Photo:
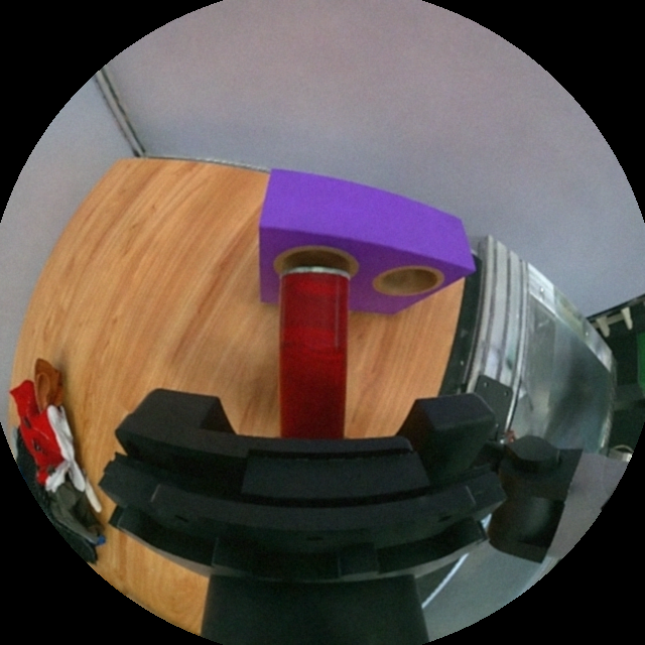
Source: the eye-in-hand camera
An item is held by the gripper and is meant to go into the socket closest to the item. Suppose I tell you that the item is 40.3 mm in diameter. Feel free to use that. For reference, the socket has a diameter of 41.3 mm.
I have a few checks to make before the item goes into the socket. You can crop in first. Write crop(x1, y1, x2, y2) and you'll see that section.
crop(180, 190, 540, 550)
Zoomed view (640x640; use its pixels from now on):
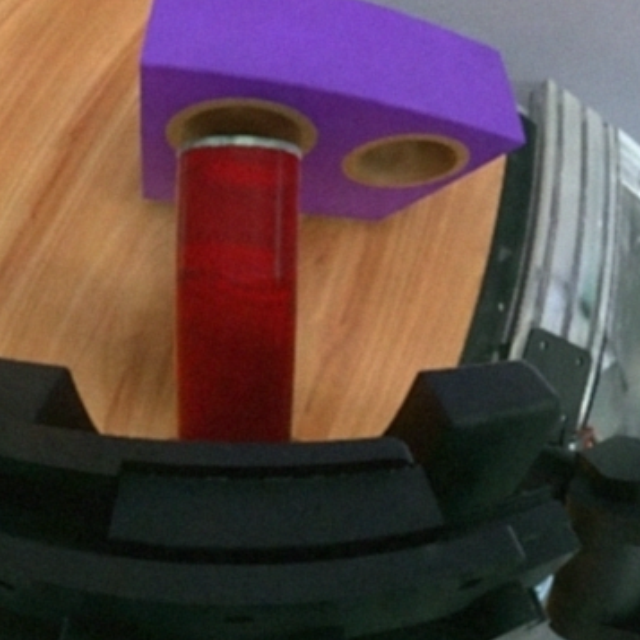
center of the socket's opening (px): (241, 138)
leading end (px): (239, 151)
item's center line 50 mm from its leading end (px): (235, 306)
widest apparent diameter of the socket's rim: 125 px
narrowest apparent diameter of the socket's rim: 58 px
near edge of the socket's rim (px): (242, 106)
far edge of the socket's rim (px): (240, 163)
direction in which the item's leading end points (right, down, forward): [0.02, -1.00, 0.02]
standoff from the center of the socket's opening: 4.9 mm
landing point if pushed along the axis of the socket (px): (239, 138)

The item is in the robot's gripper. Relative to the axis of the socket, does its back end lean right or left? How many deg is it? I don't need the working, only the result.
0°

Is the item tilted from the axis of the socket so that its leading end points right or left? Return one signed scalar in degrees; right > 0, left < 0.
0

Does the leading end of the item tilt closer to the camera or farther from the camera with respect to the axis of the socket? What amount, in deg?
closer, 13°

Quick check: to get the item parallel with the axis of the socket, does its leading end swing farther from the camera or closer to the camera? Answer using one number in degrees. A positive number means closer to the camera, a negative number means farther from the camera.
-13
